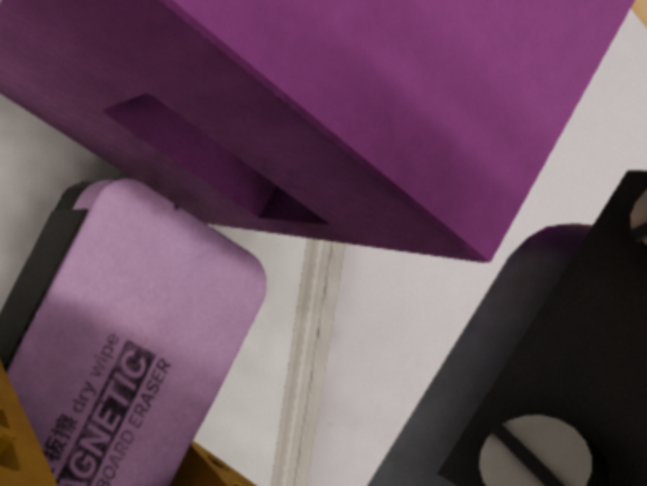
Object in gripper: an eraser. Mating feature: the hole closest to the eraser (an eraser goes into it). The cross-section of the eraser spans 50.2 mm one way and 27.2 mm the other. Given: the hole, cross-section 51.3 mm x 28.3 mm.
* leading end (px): [176, 216]
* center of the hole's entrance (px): [212, 166]
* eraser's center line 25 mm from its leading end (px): [129, 308]
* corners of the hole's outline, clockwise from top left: [98, 109], [148, 92], [331, 225], [257, 217]
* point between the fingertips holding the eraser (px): [81, 405]
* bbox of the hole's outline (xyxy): [98, 92, 331, 225]
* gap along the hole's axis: 11.9 mm
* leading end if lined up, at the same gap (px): [187, 213]
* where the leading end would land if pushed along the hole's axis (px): [199, 172]
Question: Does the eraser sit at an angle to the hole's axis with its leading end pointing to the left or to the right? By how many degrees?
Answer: 1° left
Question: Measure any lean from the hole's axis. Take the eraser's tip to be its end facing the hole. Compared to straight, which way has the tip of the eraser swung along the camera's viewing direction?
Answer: Away from the camera
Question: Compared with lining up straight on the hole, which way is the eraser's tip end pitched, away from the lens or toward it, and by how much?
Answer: Away from the lens, 4°
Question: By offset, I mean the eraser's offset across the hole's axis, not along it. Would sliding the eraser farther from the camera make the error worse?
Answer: Yes
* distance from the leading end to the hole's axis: 10.4 mm
